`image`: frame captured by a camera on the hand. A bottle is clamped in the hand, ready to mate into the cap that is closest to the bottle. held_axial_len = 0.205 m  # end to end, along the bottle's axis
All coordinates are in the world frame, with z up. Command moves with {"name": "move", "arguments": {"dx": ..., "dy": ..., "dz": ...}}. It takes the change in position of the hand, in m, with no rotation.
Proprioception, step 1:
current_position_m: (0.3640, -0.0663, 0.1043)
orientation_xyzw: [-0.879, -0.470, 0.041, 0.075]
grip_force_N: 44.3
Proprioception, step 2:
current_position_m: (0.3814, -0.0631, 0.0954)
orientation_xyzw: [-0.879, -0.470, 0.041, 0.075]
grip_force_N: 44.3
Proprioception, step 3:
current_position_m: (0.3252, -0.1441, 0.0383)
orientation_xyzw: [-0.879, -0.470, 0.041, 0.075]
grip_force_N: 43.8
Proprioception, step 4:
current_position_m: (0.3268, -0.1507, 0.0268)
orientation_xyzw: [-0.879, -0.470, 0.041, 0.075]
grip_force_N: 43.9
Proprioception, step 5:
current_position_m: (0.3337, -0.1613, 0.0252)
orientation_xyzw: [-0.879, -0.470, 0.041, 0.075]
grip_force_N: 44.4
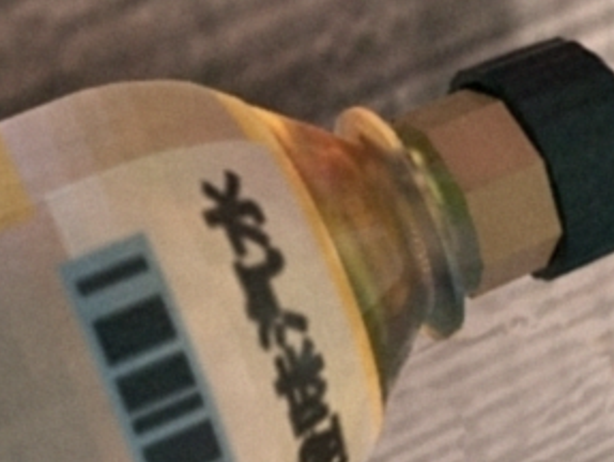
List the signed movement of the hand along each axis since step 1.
(-0.0303, -0.0950, -0.0791)
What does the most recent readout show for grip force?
44.4 N
